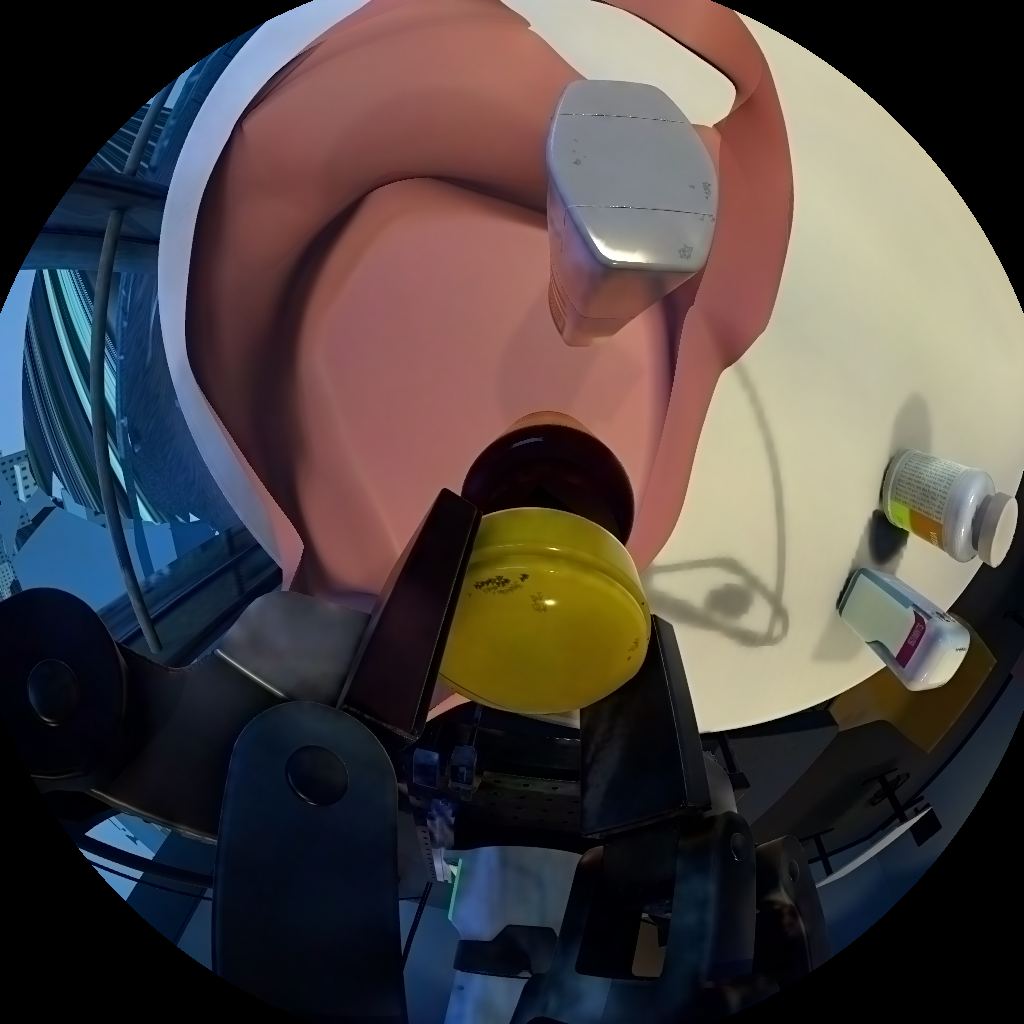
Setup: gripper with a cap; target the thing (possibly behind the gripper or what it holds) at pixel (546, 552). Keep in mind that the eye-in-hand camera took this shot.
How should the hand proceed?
Swing the cap's back end 13° to the near side, pivoting on its leading end. Shift the cap 2.1 mm right and 5.2 mm to the near side. Then slide it straight on.
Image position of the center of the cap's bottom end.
(534, 598)
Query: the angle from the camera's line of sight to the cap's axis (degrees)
44
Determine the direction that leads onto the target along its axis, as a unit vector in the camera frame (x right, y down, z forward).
[0.09, -0.31, 0.95]
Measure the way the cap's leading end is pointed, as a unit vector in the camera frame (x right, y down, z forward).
[0.10, -0.51, 0.86]
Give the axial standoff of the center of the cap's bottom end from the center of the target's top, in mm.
10.3
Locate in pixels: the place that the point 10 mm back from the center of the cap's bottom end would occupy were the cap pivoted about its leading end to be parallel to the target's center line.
(531, 628)
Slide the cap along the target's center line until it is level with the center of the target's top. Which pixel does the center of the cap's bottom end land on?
(535, 573)
